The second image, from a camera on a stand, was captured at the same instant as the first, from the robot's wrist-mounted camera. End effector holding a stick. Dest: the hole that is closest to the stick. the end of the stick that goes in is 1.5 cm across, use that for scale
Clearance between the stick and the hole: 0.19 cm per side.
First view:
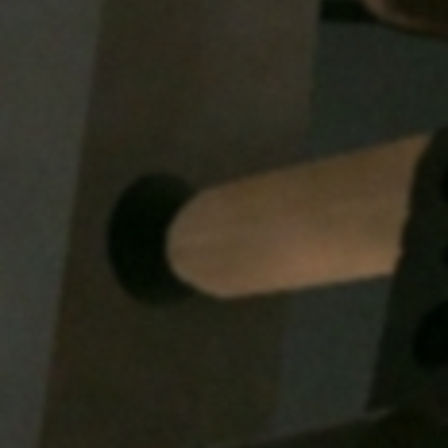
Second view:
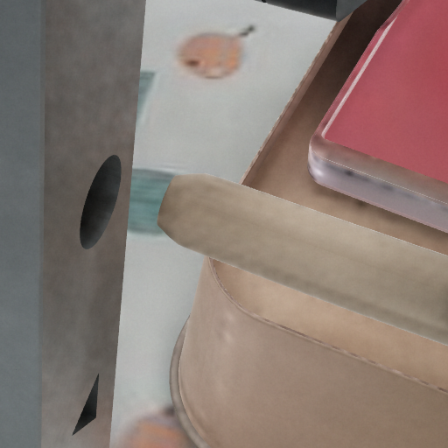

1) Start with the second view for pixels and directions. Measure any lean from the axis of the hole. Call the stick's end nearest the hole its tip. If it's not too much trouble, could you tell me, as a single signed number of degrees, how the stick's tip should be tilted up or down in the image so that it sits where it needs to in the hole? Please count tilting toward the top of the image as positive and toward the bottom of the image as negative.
-2°
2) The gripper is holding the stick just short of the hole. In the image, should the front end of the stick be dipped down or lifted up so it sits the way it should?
down
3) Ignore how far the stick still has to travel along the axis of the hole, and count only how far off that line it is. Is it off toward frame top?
Yes
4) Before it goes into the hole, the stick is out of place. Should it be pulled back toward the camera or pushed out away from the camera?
Pulled back
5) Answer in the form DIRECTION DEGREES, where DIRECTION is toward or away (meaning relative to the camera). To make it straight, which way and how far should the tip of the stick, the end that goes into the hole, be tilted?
away 5
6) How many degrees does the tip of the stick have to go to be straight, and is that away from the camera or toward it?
5°, away from the camera
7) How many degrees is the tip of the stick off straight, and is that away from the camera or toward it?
5°, toward the camera
